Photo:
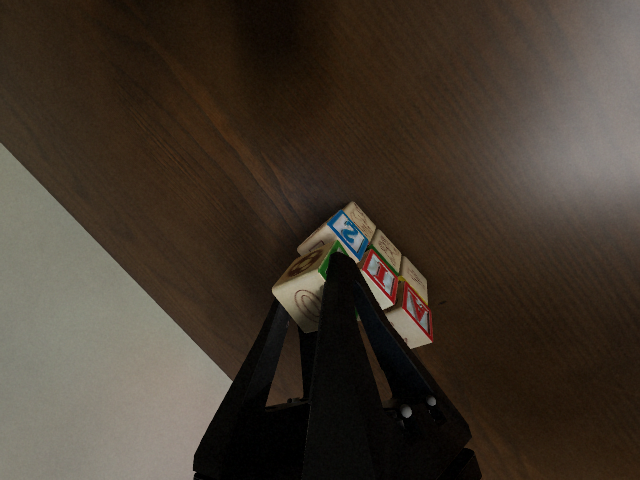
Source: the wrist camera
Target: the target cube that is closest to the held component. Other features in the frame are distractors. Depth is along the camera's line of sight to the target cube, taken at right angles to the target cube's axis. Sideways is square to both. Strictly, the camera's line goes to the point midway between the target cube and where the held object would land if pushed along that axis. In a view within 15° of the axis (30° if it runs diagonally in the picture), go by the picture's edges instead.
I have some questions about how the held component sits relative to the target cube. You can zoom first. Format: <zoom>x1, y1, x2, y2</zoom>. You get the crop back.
<zoom>290, 160, 460, 330</zoom>
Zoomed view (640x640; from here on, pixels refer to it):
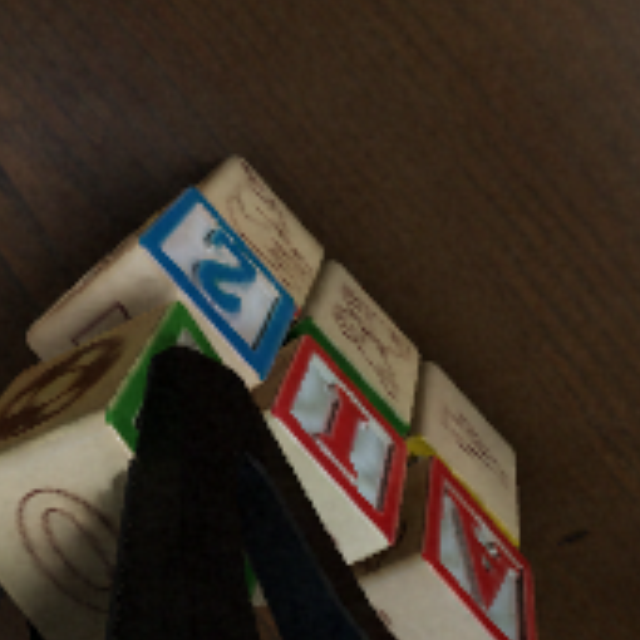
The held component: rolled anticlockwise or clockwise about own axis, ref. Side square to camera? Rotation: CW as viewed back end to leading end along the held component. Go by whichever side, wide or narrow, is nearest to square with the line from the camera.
clockwise
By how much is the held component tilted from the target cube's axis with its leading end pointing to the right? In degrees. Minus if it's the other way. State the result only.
-3
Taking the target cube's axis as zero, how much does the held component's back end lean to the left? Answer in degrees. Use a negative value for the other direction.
-3
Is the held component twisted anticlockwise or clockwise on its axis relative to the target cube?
clockwise
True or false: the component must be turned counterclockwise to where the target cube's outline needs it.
True
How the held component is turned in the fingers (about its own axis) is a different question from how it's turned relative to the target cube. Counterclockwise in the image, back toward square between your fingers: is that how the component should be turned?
Yes
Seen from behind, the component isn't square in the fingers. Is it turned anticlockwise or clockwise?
clockwise
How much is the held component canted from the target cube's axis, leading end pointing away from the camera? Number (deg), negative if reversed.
-1
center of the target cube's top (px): (135, 360)
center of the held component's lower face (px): (152, 412)
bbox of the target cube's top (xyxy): [20, 240, 263, 465]
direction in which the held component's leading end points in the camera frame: [0.34, -0.45, 0.83]
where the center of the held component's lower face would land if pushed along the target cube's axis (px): (173, 379)
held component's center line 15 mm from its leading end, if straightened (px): (115, 469)
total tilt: 3°
